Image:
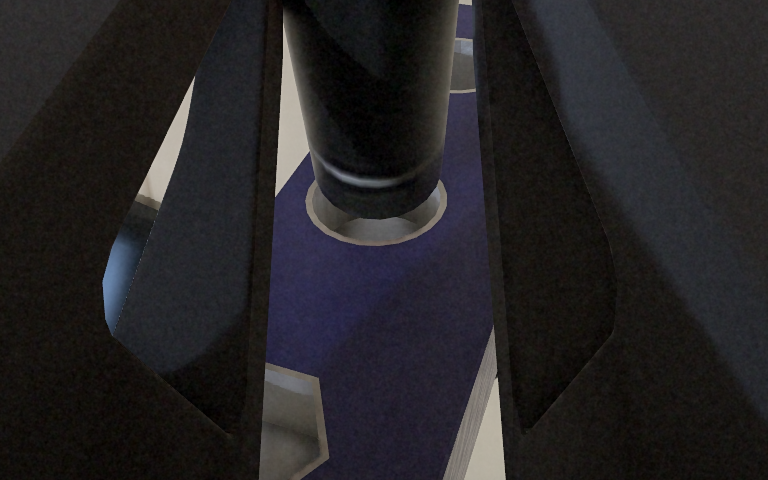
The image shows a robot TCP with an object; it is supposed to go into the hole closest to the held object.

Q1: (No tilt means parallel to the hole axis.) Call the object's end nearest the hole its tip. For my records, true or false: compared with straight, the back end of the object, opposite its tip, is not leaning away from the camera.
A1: True
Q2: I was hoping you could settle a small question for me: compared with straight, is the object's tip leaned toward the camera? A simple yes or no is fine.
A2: No
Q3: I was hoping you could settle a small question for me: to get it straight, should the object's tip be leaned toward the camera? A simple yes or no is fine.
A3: Yes
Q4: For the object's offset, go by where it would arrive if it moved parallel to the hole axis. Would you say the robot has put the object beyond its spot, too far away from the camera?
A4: No
